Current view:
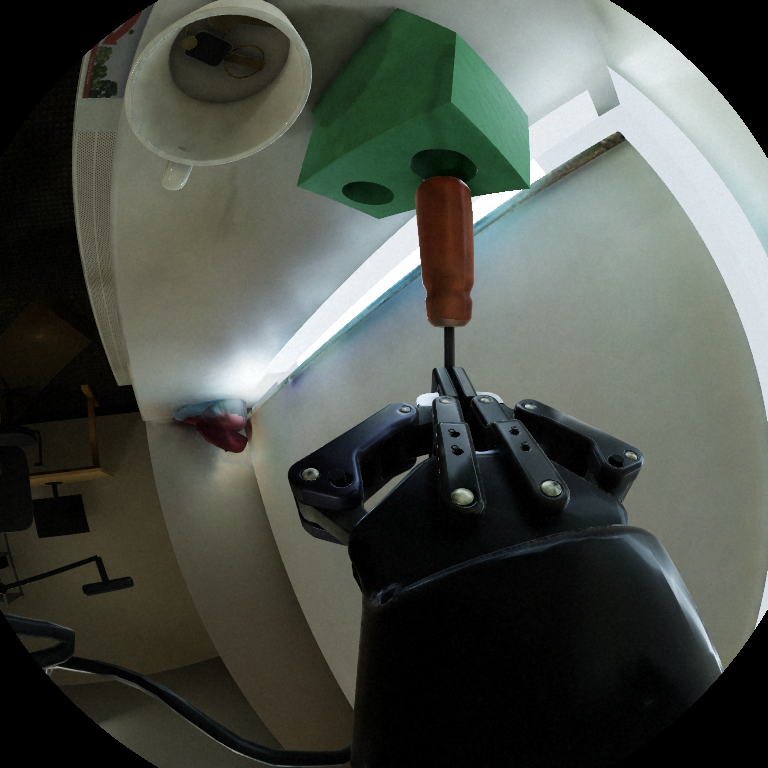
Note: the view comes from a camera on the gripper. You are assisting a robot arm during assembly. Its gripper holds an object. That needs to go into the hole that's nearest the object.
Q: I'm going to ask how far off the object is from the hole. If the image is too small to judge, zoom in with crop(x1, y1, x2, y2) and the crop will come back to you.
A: crop(260, 100, 530, 370)
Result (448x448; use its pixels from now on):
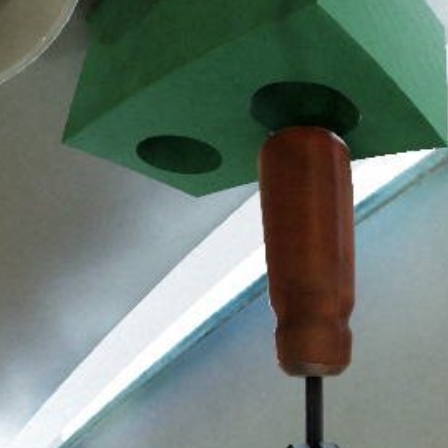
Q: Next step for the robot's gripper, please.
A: Swing the object's rear end 9 deg left, pivoting on its leading end. Move the object 0.0161 m towards the camera. Then slide it straight in.
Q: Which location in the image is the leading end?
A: [302, 145]
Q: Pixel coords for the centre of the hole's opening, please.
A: [303, 112]
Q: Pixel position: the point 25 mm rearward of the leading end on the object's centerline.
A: [307, 204]
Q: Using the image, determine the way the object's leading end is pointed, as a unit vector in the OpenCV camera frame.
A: [-0.01, -0.99, -0.11]
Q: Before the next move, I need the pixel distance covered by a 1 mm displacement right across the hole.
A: 3.0
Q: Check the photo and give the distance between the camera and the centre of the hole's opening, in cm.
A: 18.6 cm
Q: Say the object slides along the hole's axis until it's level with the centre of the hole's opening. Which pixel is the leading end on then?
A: [303, 135]
